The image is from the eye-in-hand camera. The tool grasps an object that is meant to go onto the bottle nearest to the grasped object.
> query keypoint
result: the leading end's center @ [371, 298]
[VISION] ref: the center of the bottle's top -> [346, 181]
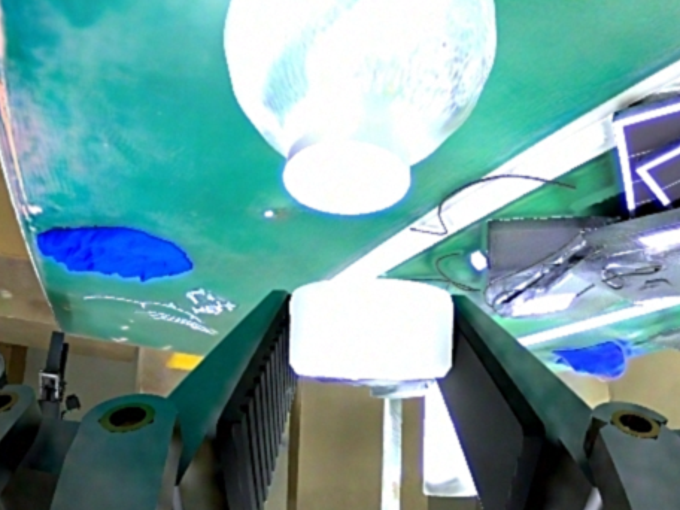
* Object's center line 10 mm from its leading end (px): [370, 343]
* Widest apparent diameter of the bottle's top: 125 px
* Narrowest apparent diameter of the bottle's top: 72 px
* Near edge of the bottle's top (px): [345, 140]
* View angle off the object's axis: 78°
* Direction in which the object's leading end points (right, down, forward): [0.03, -0.99, 0.11]
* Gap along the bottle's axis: 28 mm
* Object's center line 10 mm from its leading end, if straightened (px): [370, 341]
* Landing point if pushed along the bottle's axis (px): [373, 192]
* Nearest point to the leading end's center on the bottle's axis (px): [341, 290]
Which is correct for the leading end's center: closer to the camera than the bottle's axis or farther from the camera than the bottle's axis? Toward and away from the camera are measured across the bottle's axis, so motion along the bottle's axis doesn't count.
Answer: Farther
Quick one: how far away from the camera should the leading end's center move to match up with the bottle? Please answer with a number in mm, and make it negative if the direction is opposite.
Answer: -4
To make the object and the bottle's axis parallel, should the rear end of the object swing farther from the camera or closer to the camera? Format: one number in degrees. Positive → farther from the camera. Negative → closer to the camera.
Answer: -8
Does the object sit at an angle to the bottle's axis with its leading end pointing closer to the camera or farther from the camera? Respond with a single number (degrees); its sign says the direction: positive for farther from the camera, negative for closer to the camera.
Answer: -8
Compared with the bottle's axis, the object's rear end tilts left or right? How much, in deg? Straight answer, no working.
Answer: 0°
